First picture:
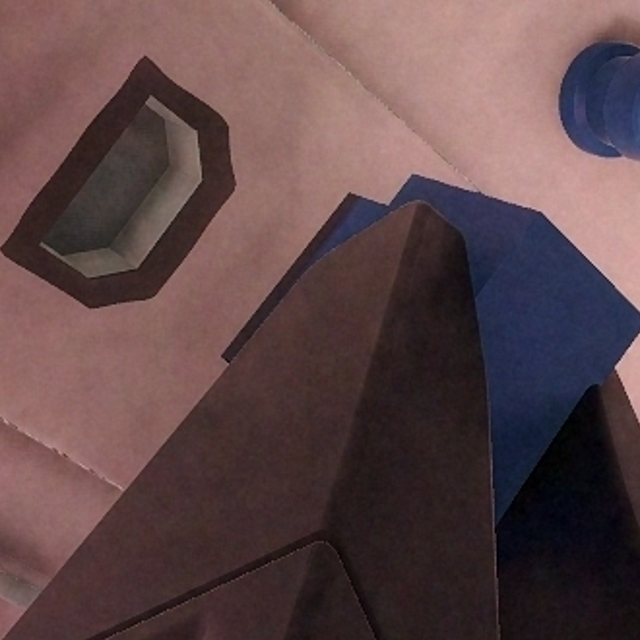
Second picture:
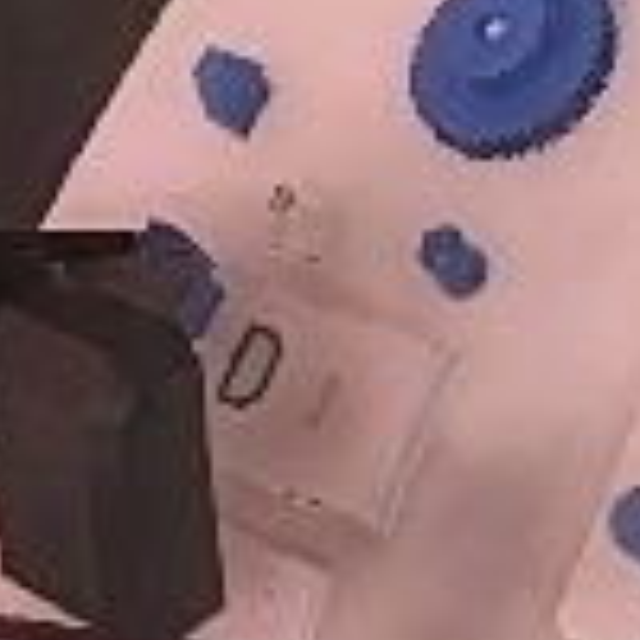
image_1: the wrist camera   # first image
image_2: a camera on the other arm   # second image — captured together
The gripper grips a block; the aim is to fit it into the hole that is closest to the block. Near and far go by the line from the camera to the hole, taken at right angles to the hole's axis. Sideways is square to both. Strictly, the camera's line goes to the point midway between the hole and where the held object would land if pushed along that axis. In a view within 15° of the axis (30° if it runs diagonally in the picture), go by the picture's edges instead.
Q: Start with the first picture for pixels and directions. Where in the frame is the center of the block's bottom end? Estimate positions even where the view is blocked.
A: (319,302)
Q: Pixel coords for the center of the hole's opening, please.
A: (134,197)
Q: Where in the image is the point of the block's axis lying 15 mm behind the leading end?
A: (409,349)
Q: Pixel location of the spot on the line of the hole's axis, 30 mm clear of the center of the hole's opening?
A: (244,262)
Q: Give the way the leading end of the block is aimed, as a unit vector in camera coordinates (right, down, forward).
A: [-0.49, -0.21, 0.85]
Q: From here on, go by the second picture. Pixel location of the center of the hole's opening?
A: (252,367)
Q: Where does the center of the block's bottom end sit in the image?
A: (202,313)
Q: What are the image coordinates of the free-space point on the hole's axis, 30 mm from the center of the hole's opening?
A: (191,315)
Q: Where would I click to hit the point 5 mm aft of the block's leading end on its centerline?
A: (192,303)
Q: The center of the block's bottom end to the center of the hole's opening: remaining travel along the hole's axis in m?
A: 0.0331 m
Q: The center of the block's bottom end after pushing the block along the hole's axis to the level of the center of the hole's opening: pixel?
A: (269,370)
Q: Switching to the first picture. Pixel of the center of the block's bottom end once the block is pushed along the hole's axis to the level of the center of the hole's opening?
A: (185,224)
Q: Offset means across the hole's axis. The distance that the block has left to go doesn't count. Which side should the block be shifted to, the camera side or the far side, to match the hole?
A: The camera side, 6.1 mm.
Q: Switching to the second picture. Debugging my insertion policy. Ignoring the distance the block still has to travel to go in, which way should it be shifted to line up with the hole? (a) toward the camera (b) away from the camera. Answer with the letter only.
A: b
